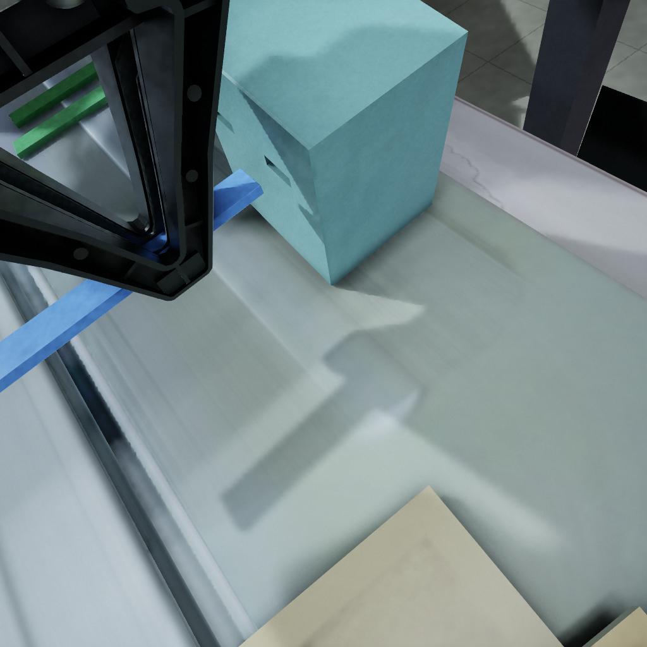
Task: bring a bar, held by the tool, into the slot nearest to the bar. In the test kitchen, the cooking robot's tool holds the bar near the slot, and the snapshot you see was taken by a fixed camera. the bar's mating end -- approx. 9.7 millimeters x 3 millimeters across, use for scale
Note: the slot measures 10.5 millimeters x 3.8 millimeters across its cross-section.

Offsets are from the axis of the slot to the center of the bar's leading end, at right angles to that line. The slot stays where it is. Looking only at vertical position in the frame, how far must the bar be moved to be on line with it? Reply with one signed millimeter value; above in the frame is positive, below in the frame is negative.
-2.0 mm
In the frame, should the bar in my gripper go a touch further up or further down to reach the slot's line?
down
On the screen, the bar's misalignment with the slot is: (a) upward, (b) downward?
(a) upward
